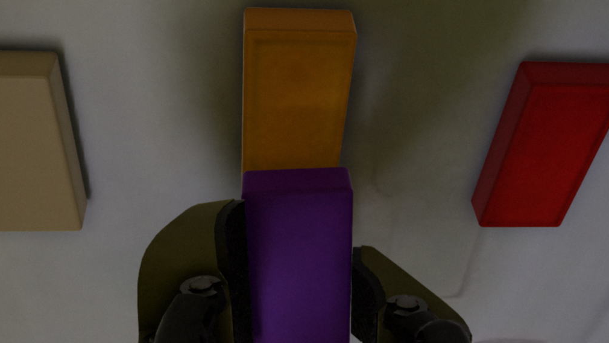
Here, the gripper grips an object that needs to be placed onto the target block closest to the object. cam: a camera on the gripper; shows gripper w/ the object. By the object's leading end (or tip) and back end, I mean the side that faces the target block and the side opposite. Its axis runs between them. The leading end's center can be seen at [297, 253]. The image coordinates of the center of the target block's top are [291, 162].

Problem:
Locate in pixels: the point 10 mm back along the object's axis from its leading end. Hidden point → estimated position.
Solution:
[299, 275]
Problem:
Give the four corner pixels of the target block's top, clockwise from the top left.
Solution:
[243, 30], [359, 32], [326, 258], [240, 259]
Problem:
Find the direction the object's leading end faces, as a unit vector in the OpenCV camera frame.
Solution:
[-0.06, -0.51, 0.86]
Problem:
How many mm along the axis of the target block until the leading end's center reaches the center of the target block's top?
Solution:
19.4 mm
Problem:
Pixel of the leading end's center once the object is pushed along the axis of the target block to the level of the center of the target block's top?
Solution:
[293, 206]
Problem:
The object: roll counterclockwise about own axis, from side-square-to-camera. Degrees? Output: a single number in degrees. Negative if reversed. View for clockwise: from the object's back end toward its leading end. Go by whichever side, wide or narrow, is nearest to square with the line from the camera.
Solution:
-2
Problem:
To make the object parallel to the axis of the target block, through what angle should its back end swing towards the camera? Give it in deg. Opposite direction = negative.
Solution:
-13
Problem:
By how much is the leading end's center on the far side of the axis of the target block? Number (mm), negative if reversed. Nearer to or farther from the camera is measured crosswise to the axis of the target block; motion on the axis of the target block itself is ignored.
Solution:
19.0
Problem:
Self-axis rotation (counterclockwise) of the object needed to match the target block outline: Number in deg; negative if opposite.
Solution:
-4
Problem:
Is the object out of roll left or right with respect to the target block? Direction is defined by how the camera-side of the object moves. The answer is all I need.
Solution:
left
